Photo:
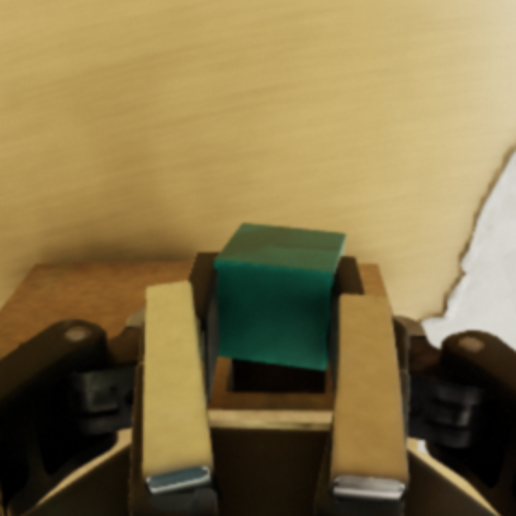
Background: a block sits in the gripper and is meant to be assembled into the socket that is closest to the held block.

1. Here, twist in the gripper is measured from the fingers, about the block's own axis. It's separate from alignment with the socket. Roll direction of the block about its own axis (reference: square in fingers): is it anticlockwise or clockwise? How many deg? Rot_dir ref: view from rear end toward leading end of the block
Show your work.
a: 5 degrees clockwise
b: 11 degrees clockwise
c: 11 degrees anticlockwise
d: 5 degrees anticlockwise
Across its leading end, its midline runs from (228,332) to (333,345)
Square in the fingers, that would run from (226,337) to (333,340)
So it's rolled about 11° clockwise
Answer: b

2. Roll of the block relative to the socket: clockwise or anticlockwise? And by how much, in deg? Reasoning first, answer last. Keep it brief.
Across its leading end, its midline runs from (228,332) to (333,345)
Matched to the socket, that would run from (226,337) to (333,340)
So it's rolled about 12° clockwise
Answer: 12 degrees clockwise

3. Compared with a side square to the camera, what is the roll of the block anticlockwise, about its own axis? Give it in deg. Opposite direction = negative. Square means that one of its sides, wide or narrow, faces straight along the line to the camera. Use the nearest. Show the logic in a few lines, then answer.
Across its leading end, its midline runs from (228,332) to (333,345)
Square to the camera, that would run from (226,337) to (333,340)
So it's rolled about 11° clockwise
Answer: -11

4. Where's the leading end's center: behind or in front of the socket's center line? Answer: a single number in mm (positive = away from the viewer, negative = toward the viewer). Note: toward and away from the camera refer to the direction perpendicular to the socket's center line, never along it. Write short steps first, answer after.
Leading end at (280,338), socket at (279,367)
Gap along the axis ≈ 16.4 mm
Pushed straight in, it lands at (279,390)
Its miss has a component of 22.7 px toward the viewer
Scale that way ≈ 1.79 px/mm
Offset = 22.7 / 1.79 = 12.7 mm
Answer: -12.7
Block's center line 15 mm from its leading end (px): (281,289)
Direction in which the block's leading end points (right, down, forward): [-0.02, 0.84, 0.53]
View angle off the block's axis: 60 degrees
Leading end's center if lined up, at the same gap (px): (279,318)
